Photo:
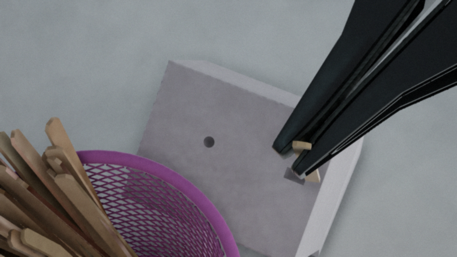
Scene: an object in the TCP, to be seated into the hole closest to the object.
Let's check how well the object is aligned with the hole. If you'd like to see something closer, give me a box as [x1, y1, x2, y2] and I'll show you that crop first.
[270, 130, 380, 240]
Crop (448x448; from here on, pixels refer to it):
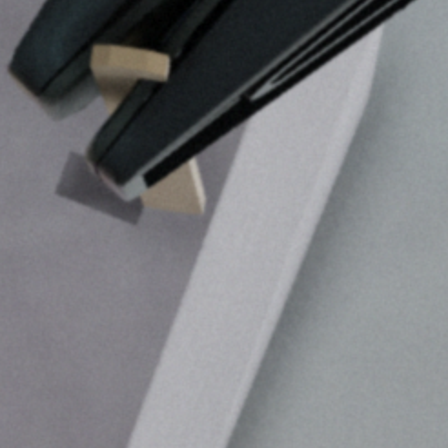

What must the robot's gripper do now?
Swing the object's tail end 9 degrees left and 9 degrees toward the bottom of the picture, pivoting on its leading end. Twist it 13 degrees clockwise, as seen from its tail end. Move the object 6.9 mm left. Then guide it straight in.

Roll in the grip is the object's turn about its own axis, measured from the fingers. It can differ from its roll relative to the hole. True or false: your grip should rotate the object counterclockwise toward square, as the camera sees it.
False

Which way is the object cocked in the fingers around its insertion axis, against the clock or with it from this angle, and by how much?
Against the clock, 35°

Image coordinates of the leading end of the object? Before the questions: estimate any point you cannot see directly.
[175, 203]

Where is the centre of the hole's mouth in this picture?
[103, 187]

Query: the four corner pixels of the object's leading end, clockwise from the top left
[146, 191], [205, 199], [203, 215], [144, 207]

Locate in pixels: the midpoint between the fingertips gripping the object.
[100, 117]

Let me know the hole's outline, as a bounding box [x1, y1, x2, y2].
[54, 150, 152, 225]

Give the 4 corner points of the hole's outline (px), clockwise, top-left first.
[70, 150], [152, 182], [136, 225], [54, 193]

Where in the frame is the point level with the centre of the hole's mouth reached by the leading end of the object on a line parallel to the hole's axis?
[188, 198]
